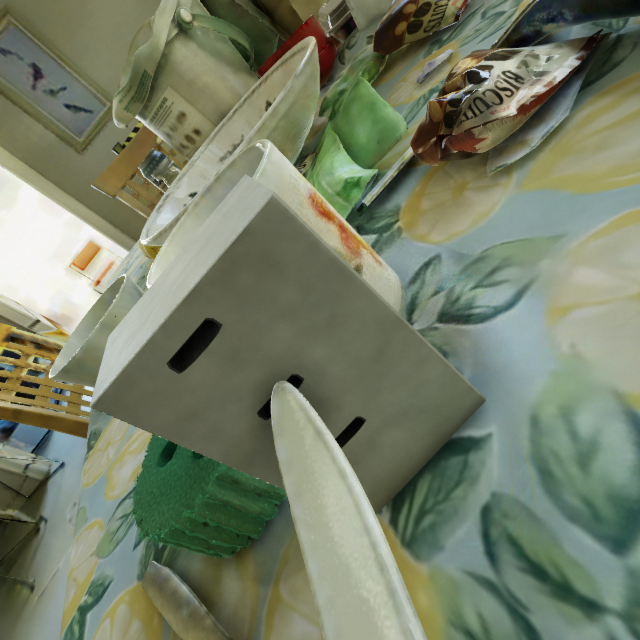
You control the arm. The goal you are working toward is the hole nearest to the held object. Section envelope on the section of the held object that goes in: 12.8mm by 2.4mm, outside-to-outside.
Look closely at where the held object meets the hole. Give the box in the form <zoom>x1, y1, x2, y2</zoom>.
<zoom>180, 320, 390, 530</zoom>
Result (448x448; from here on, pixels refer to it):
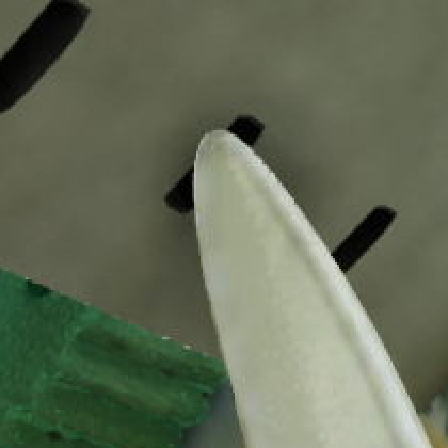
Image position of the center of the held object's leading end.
(209, 135)
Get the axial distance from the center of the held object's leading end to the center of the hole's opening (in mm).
2
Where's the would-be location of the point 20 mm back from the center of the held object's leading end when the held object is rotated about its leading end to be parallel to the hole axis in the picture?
(257, 244)
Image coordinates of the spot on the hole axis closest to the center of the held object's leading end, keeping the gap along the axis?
(220, 176)
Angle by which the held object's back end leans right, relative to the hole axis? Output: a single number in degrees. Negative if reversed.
-1
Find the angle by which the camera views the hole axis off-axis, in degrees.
39
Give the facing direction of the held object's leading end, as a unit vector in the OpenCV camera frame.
[-0.32, -0.45, 0.84]
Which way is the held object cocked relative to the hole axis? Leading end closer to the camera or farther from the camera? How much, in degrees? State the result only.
1 degree closer
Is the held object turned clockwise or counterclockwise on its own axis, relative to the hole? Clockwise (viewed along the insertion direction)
Clockwise
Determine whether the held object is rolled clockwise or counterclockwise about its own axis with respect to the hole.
Clockwise
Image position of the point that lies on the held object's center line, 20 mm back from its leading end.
(254, 249)
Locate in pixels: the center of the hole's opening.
(215, 165)
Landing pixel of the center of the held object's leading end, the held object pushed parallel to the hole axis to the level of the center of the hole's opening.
(204, 124)
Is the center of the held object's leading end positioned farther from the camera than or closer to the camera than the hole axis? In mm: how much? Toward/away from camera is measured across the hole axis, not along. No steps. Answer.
7 mm closer
